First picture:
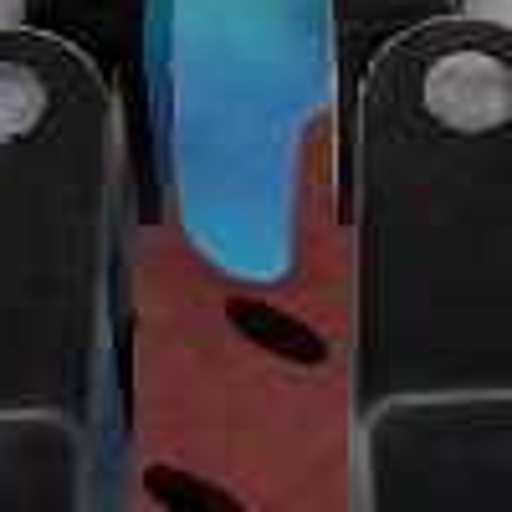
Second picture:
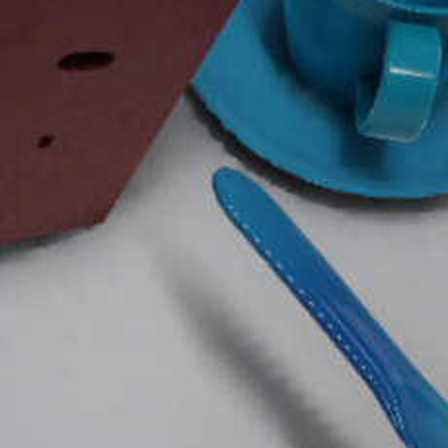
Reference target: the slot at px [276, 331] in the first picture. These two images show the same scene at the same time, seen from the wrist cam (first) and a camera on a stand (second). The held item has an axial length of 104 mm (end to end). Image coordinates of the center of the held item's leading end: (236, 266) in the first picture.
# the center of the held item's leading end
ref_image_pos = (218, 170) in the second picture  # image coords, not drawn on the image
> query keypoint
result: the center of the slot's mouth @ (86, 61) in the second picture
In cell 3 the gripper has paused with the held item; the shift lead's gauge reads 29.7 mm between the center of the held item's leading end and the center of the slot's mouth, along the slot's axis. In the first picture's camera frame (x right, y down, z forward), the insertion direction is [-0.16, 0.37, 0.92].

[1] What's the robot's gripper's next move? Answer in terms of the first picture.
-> Swing the held item's tail end 8.1° right and 11.0° down in the image, pivoting on its leading end. Shift the held item 8.9 mm right and 3.2 mm down in the image. Then push it straight in.
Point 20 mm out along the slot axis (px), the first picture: (306, 310)
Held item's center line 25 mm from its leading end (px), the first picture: (236, 177)
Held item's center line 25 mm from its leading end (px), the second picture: (312, 281)
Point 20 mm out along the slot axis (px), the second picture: (146, 140)
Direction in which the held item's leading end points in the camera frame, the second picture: [-0.63, -0.76, 0.14]
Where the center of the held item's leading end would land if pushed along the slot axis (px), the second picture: (128, 55)
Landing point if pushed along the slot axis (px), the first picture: (198, 301)
